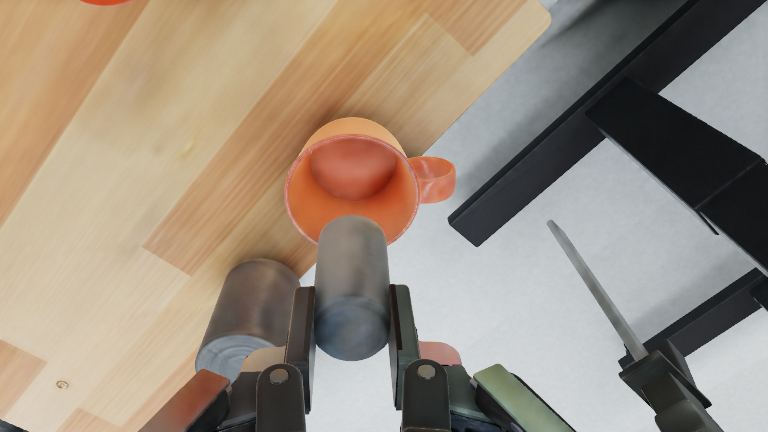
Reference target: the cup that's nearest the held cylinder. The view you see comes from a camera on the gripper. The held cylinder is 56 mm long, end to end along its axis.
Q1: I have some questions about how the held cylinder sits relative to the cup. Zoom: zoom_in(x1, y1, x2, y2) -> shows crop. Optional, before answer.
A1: zoom_in(210, 92, 550, 432)
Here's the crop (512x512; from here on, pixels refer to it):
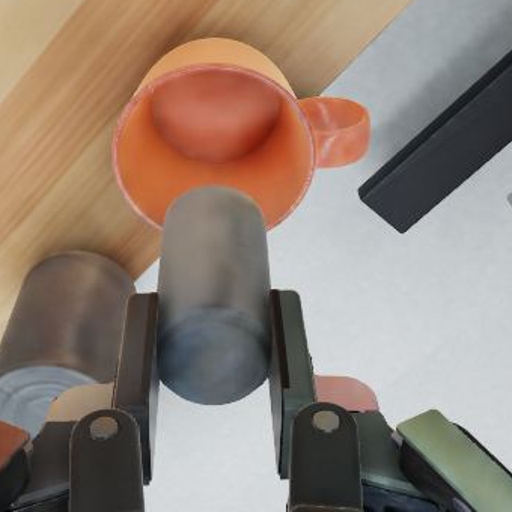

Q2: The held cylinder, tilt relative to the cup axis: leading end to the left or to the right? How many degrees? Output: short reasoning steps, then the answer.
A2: Leading end at [214, 227]
50 mm back along its center line: [213, 351]
If it were straight, that would be at [212, 348]
The difference has a component of 1.5 px to the right
At about 4.52 px/mm, that's 1.5 / 4.52 = 0.3 mm
Its rear end leans asin(0.3 / 50) = 0° that way
So: 0°

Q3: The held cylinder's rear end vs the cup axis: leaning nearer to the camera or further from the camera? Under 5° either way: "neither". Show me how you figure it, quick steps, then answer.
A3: Leading end at [214, 227]
50 mm back along its center line: [213, 351]
If it were straight, that would be at [212, 348]
The difference has a component of 3.4 px further from the camera
At about 3.49 px/mm, that's 3.4 / 3.49 = 1.0 mm
Its rear end leans asin(1.0 / 50) = 1° that way, so its leading end points nearer to the camera
So: neither

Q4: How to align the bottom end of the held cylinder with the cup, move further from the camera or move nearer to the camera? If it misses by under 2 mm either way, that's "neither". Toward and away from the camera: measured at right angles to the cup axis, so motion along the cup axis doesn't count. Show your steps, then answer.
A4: Leading end at [214, 227], cup at [214, 160]
Gap along the axis ≈ 16.2 mm
Pushed straight in, it lands at [215, 197]
Its miss has a component of 37.5 px further from the camera
Scale that way ≈ 3.03 px/mm
Offset = 37.5 / 3.03 = 12.4 mm
So: Nearer
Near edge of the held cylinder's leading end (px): [215, 183]
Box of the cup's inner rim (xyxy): [118, 70, 309, 239]
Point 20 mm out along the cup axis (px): [213, 195]
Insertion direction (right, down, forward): [-0.04, -0.49, 0.87]
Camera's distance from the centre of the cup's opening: 23.0 cm
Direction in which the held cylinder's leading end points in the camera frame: [-0.05, -0.51, 0.86]
